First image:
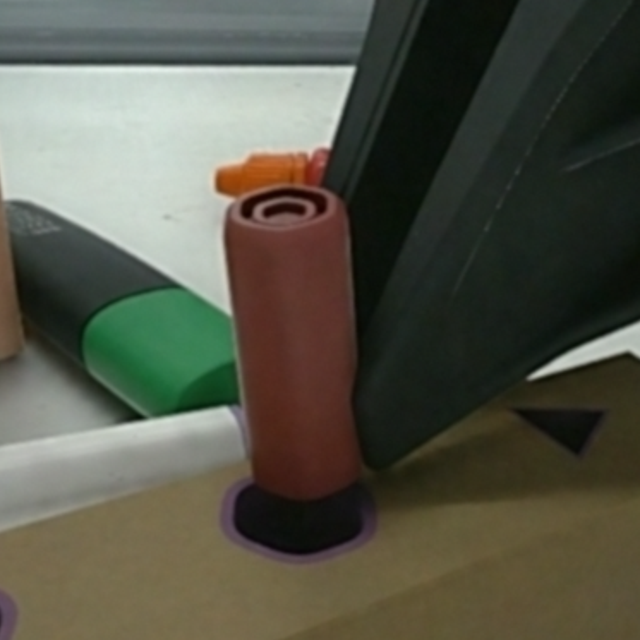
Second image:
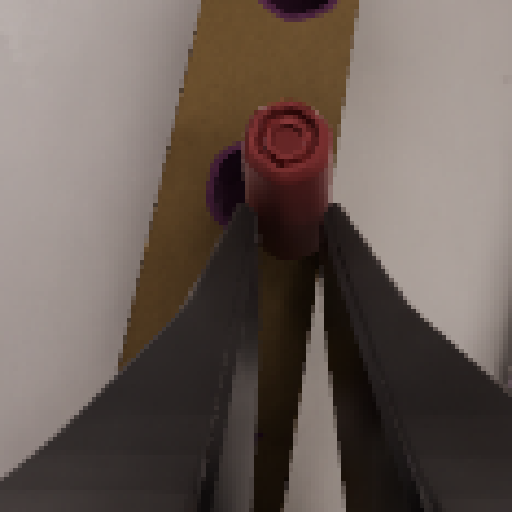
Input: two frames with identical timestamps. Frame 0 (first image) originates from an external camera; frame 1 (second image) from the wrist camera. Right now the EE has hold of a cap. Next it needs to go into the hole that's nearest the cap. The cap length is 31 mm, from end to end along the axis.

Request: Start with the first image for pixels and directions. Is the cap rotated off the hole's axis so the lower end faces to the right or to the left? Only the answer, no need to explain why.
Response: Right
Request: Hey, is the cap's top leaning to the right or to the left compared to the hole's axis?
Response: Left
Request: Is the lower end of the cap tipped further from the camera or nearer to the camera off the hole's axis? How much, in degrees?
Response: 6° further
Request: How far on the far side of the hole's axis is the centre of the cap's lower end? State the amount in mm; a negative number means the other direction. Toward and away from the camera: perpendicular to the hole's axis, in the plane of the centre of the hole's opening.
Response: 7.1
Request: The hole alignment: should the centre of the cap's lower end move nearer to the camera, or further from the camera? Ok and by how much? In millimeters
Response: 7.1 mm nearer
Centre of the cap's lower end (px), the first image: (307, 464)
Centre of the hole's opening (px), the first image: (299, 511)
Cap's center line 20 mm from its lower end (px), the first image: (292, 307)
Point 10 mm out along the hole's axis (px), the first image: (301, 430)
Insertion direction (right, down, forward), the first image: [-0.05, 0.85, 0.52]
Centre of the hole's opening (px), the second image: (258, 188)
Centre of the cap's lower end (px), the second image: (289, 220)
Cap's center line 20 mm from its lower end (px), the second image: (288, 169)
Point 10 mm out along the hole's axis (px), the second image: (256, 172)
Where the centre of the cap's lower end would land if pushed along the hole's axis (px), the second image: (289, 222)
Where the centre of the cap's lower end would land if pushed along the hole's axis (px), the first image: (306, 473)
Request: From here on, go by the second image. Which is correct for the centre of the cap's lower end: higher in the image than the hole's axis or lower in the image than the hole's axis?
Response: Lower
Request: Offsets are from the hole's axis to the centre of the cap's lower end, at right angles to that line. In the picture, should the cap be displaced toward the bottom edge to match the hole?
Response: No
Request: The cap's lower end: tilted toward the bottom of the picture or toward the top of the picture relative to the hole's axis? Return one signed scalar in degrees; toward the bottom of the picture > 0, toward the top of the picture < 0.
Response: 8
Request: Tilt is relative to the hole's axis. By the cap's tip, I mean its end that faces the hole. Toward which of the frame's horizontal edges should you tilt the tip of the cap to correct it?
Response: Toward the top edge
